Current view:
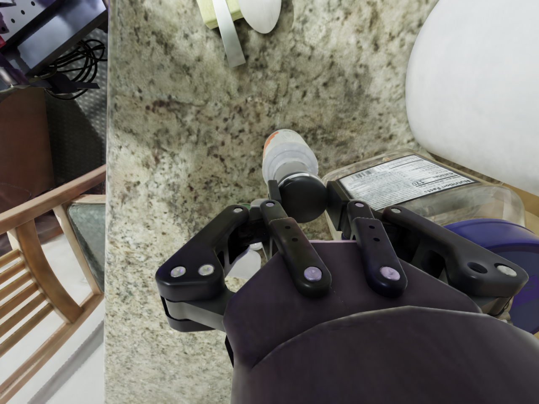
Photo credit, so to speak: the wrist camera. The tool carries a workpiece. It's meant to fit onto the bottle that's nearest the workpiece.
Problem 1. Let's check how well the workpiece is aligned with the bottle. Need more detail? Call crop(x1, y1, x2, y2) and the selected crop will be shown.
crop(250, 130, 350, 230)
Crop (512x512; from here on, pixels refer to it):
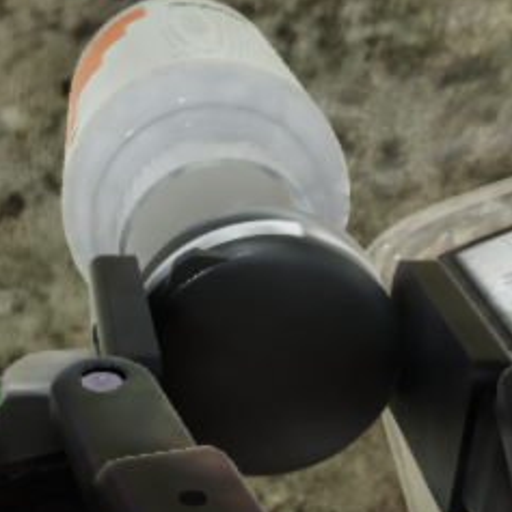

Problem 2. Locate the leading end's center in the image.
(253, 323)

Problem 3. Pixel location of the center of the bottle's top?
(219, 256)

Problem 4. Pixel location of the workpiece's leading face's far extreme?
(283, 424)

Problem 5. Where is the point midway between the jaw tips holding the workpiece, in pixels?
(255, 319)

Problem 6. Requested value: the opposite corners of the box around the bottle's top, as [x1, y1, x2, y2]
[117, 157, 321, 348]

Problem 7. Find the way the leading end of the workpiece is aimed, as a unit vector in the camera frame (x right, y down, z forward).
[-0.01, -0.52, 0.85]

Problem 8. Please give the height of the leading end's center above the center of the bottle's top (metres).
0.0051 m

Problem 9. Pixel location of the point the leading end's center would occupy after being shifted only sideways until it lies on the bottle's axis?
(222, 268)

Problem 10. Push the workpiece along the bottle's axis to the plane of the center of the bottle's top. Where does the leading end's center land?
(249, 310)

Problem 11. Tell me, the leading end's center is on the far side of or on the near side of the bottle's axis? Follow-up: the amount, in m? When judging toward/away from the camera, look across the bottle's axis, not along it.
Far side, 0.0103 m

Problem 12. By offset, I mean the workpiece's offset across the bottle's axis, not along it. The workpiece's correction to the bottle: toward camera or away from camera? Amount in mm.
Toward camera, 10.3 mm.

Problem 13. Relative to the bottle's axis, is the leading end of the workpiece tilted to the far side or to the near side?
Near side
